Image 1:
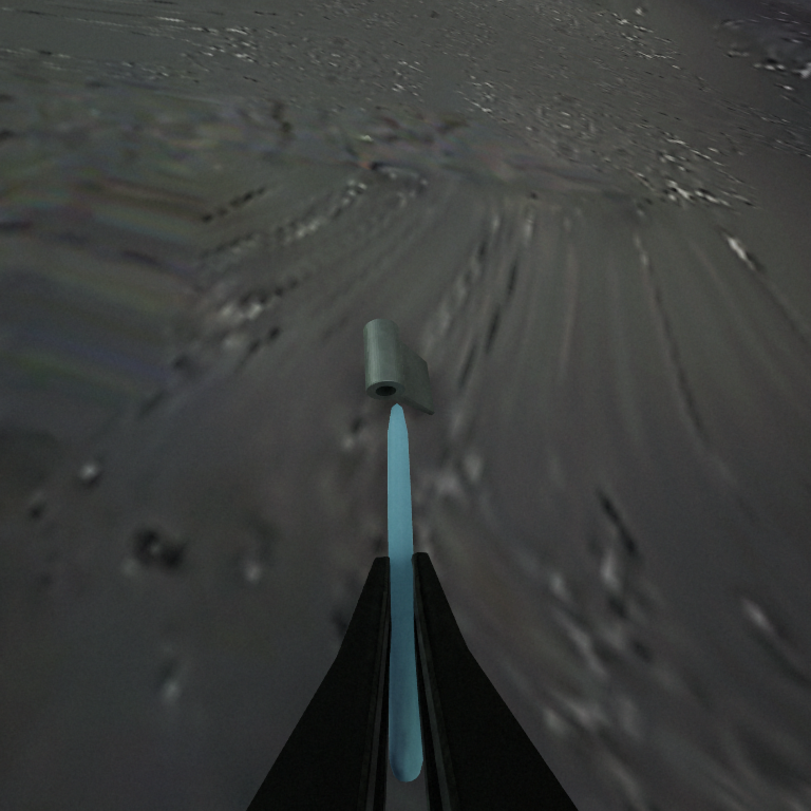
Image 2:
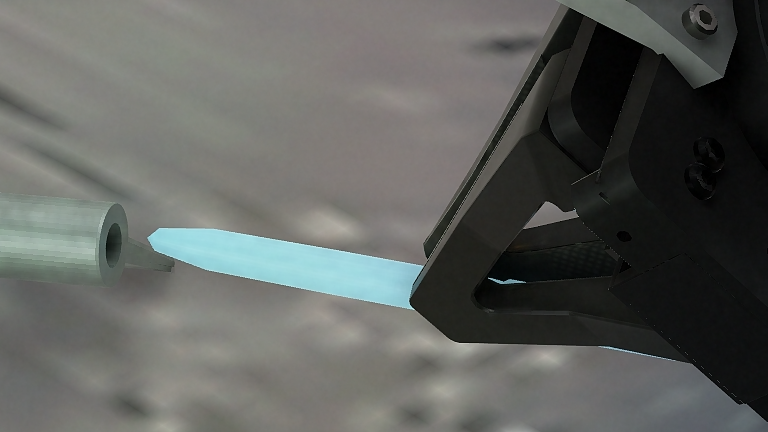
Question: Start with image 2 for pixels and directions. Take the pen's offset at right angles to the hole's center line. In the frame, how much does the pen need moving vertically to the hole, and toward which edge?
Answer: 2.0 mm, toward the bottom edge

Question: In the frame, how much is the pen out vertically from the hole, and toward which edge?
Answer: 2.0 mm, toward the top edge

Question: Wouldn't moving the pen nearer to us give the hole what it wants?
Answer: Yes

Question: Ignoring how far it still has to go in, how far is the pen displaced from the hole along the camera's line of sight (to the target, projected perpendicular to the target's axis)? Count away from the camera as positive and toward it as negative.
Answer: +3.9 mm

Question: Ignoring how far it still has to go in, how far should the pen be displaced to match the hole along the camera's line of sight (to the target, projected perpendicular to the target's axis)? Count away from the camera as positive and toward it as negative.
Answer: -3.9 mm

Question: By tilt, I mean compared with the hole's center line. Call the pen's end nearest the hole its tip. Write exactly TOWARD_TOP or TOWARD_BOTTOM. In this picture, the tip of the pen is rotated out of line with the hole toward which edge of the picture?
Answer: TOWARD_TOP

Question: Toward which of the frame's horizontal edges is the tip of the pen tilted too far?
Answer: Toward the top edge

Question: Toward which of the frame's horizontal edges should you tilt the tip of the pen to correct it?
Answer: Toward the bottom edge
